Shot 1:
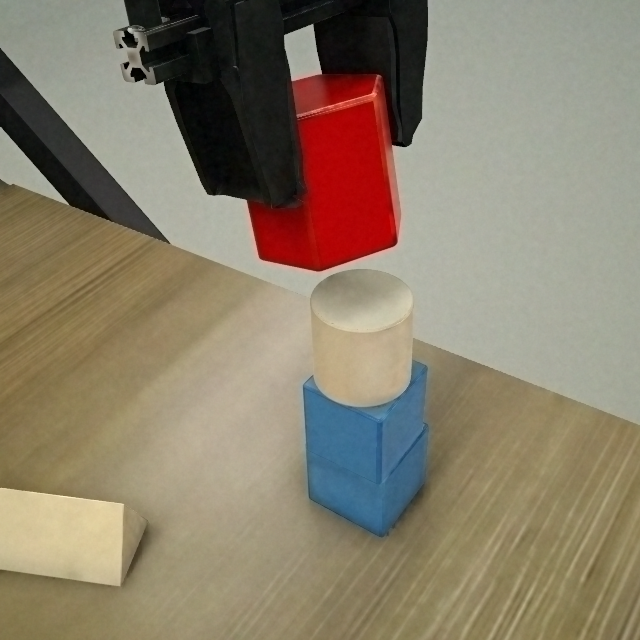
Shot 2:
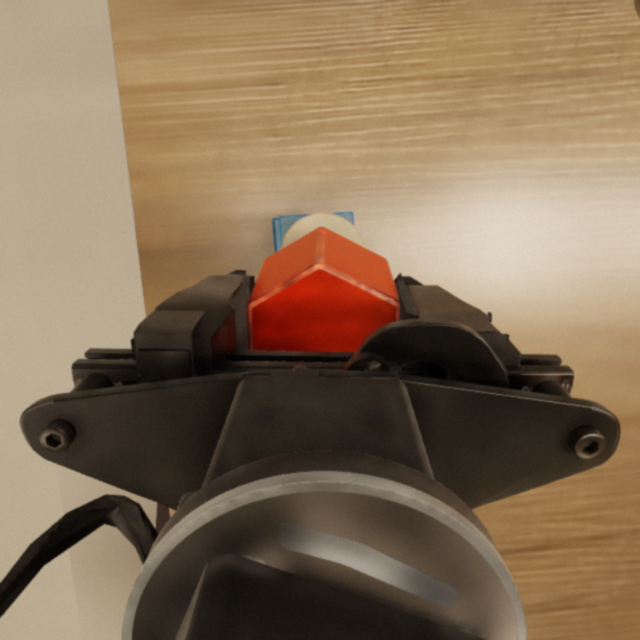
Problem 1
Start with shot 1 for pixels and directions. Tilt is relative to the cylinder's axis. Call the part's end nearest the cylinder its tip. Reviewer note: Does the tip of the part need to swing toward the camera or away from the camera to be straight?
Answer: The tip needs to swing 11° away from the camera.
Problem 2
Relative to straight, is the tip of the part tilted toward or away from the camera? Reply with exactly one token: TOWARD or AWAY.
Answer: TOWARD
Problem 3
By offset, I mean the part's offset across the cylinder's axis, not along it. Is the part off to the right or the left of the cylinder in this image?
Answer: The left
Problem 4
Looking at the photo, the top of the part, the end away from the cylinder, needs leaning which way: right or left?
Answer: right
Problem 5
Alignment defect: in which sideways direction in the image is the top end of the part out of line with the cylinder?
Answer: Left
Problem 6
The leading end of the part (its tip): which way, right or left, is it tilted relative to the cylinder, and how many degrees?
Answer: Right, 8°
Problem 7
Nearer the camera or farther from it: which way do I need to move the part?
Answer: Nearer the camera.
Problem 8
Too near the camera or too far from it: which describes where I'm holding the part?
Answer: Too far from it.
